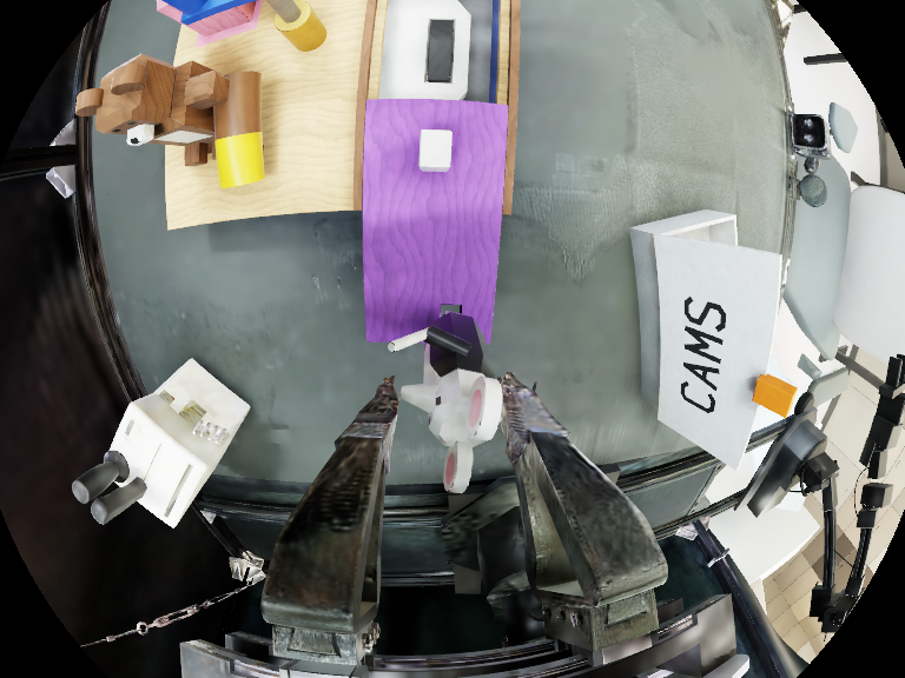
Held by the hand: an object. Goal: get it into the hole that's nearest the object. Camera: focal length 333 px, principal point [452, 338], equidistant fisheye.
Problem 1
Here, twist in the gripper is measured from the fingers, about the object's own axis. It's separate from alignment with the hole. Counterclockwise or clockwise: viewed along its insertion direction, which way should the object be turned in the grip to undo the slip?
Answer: It should be turned counterclockwise in the grip.

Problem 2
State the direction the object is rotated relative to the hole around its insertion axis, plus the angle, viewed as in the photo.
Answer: clockwise, 12°

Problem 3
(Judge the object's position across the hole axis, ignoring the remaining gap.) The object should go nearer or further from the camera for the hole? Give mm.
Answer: Further, 1.5 mm.

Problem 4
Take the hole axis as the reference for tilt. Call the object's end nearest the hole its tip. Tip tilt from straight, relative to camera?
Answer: 4° toward the camera.

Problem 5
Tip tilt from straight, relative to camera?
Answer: 4° toward the camera.

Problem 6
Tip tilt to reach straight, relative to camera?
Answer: 4° away from the camera.
